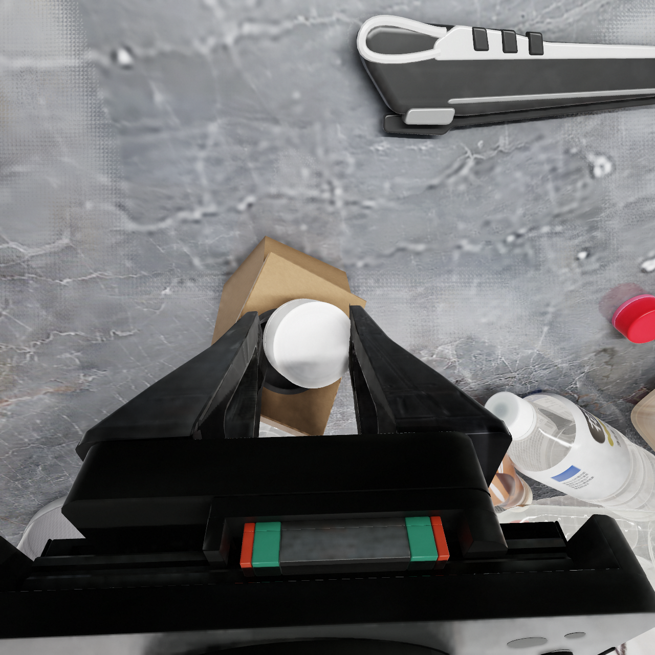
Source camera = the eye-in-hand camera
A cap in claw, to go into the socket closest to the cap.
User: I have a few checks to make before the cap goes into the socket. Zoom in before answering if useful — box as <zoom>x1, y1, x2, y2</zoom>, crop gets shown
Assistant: <zoom>220, 280, 370, 430</zoom>
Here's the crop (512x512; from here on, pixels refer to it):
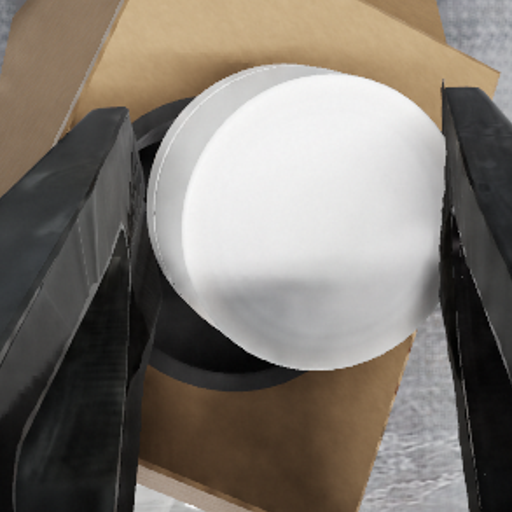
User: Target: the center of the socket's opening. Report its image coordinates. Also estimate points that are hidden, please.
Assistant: (231, 238)
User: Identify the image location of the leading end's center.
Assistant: (282, 201)
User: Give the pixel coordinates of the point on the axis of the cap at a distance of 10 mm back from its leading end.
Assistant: (309, 214)
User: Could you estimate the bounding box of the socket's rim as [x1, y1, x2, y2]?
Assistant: [97, 111, 356, 373]
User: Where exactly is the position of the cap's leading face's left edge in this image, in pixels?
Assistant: (147, 186)
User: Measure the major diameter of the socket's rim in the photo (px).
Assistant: 269
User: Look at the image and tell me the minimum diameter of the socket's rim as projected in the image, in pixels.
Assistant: 250
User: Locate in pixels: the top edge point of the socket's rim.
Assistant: (235, 112)
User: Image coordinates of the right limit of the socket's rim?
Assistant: (356, 251)
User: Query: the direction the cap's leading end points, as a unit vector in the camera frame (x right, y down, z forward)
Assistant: [-0.34, -0.11, 0.93]
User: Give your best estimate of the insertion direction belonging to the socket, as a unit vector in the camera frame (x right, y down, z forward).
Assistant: [-0.38, 0.28, 0.88]
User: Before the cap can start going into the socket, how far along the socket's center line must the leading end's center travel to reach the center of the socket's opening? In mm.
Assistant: 19.4 mm
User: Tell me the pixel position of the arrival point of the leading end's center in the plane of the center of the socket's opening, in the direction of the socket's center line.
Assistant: (232, 242)
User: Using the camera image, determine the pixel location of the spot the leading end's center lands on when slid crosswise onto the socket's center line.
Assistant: (281, 198)
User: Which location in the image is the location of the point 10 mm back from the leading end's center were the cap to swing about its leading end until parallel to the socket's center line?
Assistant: (313, 177)
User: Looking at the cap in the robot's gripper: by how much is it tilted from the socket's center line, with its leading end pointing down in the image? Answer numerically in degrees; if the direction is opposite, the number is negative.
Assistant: -23
